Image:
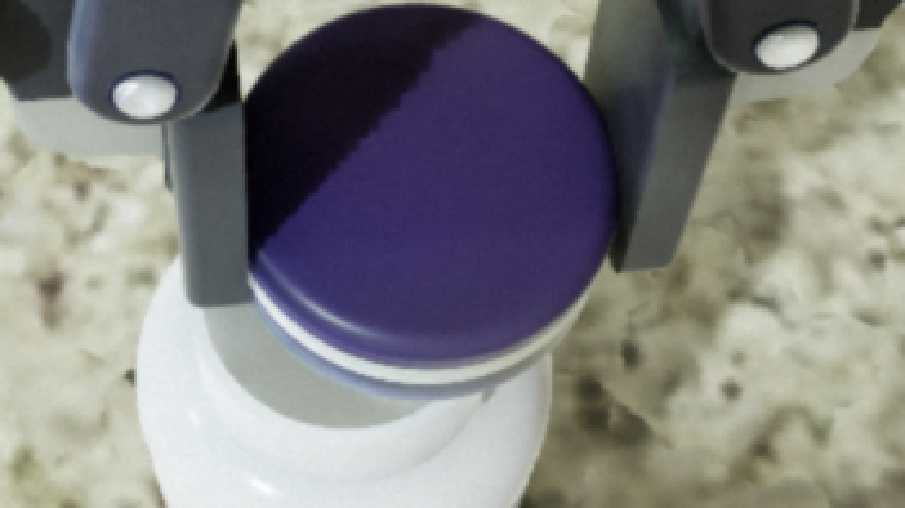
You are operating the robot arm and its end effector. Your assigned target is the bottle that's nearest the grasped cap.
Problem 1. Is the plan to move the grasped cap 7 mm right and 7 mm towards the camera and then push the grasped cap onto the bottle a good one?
Not yet. That move goes the wrong way. Move the grasped cap 7 mm left and 7 mm towards the camera. Then push it straight on.
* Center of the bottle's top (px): [345, 289]
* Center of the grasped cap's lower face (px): [414, 224]
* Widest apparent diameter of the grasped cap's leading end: 369 px
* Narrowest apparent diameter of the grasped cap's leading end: 334 px
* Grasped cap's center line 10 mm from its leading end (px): [421, 183]
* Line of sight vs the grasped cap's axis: 25 degrees
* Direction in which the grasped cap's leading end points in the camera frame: [-0.02, 0.51, 0.86]
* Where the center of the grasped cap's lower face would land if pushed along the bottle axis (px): [412, 237]
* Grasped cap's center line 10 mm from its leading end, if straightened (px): [418, 182]
